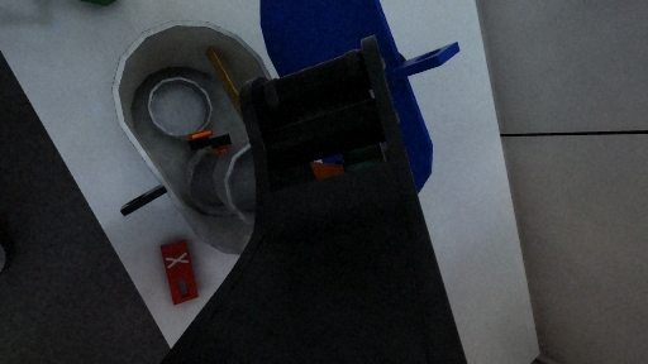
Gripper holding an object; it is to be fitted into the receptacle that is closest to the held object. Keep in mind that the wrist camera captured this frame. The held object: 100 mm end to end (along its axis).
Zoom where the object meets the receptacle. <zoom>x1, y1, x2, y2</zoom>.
<zoom>150, 70, 330, 250</zoom>
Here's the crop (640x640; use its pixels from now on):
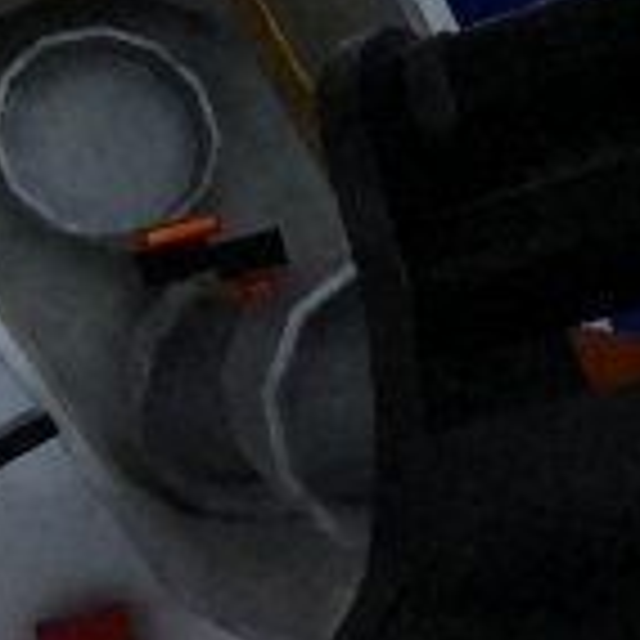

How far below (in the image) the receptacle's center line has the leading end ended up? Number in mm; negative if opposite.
-10.9

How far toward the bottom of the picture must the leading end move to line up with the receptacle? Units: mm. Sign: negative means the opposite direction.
10.9
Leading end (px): (363, 383)
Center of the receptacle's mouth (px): (270, 400)
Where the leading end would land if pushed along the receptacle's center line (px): (275, 352)
